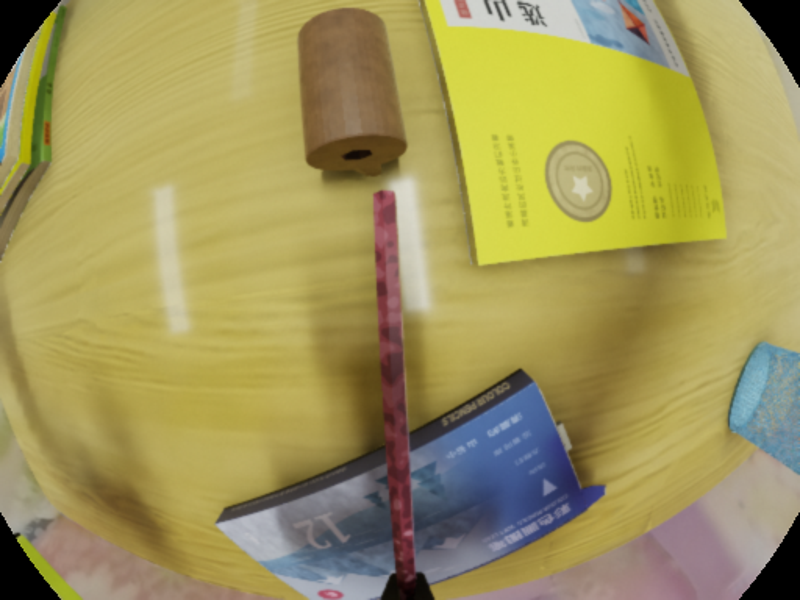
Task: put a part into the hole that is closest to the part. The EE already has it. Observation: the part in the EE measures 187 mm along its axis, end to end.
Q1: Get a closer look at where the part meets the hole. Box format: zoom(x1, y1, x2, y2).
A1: zoom(270, 110, 490, 330)
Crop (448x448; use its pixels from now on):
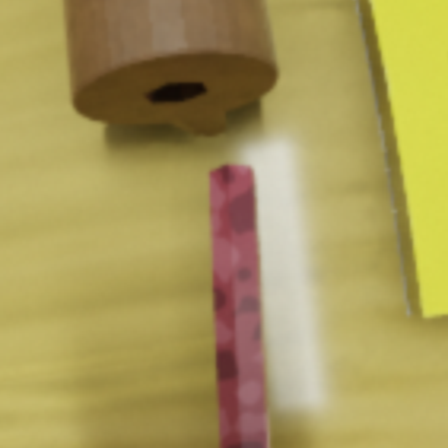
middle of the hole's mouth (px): x=176, y=93
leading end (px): x=232, y=173
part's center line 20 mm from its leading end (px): x=238, y=307
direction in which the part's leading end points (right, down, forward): [-0.05, -0.99, 0.09]
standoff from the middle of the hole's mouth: 14 mm
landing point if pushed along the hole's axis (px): x=219, y=86
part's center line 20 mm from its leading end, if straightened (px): x=252, y=309

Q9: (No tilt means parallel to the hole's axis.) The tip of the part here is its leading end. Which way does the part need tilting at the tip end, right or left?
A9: Left

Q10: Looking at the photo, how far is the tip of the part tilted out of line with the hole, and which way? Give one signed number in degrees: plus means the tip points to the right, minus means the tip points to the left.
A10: 6°

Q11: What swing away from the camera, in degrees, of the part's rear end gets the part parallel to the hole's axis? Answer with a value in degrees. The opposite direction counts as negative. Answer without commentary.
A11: 13

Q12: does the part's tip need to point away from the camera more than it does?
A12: no

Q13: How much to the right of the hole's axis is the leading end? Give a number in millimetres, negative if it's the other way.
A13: 6

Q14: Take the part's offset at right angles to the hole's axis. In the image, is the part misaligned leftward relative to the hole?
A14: No
